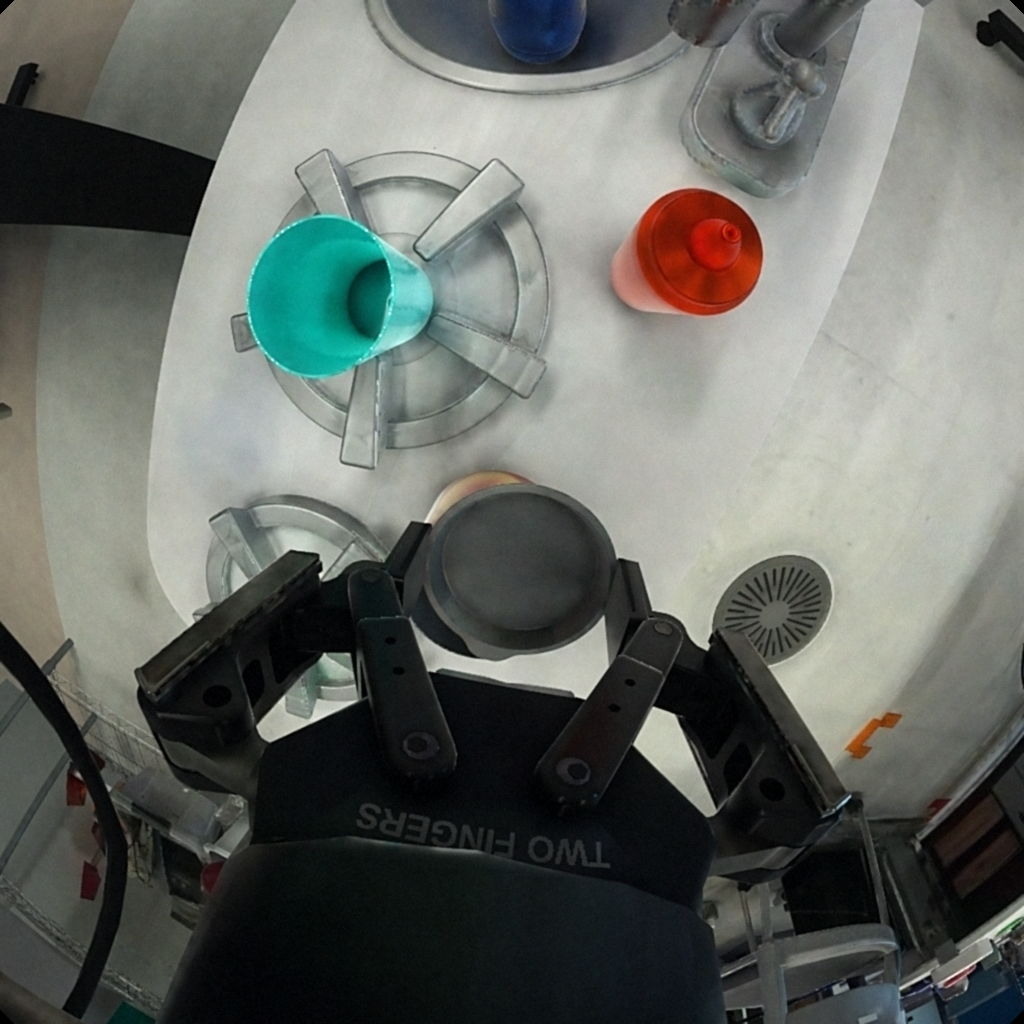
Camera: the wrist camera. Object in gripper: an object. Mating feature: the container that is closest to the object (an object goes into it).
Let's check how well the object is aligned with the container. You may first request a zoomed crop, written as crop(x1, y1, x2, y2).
crop(300, 420, 700, 820)
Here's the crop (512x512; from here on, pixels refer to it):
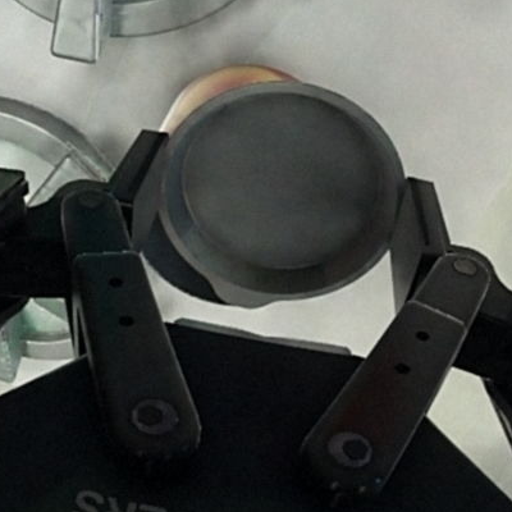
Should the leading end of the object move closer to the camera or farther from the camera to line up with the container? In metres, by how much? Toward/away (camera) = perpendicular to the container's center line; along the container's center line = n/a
0.0195 m farther
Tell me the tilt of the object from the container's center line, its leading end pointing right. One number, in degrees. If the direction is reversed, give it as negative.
-1
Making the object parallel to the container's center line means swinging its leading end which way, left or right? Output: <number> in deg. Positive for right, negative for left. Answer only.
1
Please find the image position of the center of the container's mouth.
(229, 224)
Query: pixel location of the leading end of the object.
(281, 185)
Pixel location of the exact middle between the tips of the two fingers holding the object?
(284, 174)
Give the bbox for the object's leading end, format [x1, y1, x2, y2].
[178, 87, 385, 269]
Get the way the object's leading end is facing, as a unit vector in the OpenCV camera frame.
[0.06, -0.38, 0.92]
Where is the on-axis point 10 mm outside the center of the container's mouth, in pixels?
(224, 243)
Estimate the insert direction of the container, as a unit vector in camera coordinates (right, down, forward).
[0.08, -0.38, 0.92]
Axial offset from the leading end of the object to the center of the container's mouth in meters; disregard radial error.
0.0057 m
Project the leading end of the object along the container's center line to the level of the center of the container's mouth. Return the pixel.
(282, 175)
